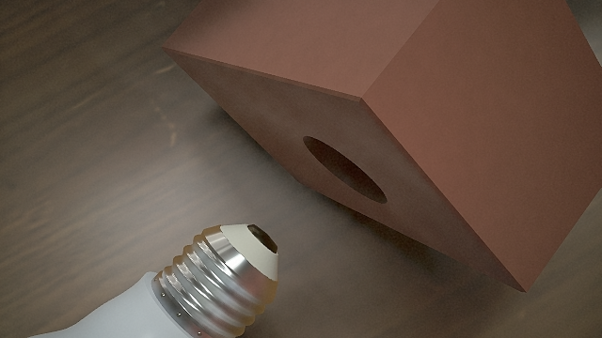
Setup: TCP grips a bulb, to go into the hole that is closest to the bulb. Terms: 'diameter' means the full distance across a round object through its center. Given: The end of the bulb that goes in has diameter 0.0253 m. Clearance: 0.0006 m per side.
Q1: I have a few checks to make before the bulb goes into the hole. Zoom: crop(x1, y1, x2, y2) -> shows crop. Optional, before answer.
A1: crop(150, 28, 460, 338)
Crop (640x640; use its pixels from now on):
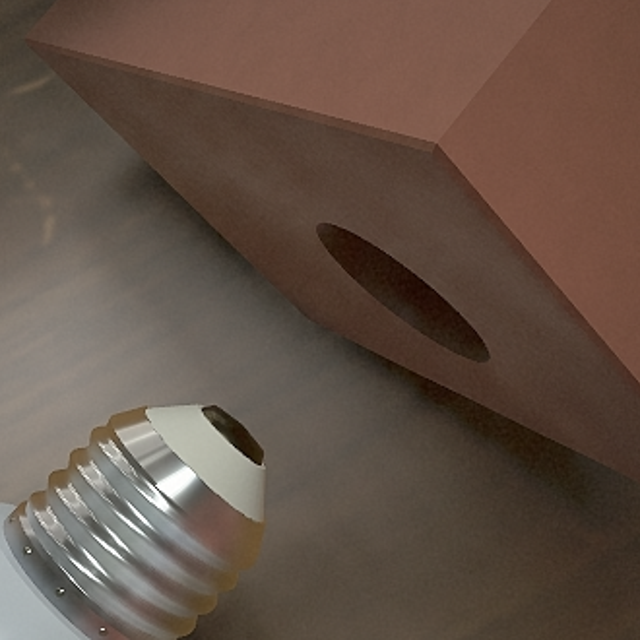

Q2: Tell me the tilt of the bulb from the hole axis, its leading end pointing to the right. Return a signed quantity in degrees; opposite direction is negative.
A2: 5

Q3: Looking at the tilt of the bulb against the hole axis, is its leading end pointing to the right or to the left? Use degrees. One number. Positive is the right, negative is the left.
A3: 5

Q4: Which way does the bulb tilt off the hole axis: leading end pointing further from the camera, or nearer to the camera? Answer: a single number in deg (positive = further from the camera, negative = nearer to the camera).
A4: -10

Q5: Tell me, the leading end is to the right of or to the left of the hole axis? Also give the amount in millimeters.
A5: 5.1 mm left

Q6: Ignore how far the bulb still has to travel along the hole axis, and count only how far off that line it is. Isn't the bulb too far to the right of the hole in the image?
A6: No

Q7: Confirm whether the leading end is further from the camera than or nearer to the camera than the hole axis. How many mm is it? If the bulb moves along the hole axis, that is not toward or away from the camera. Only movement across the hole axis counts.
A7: 1.5 mm further
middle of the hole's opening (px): (401, 293)
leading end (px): (242, 424)
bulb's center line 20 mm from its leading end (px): (127, 545)
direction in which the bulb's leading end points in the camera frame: [0.69, -0.72, -0.01]
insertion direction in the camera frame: [0.62, -0.77, 0.16]
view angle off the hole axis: 78 deg
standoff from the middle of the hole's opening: 24.3 mm
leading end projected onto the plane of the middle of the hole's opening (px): (367, 269)
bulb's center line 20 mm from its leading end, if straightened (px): (136, 558)
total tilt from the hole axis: 11 deg
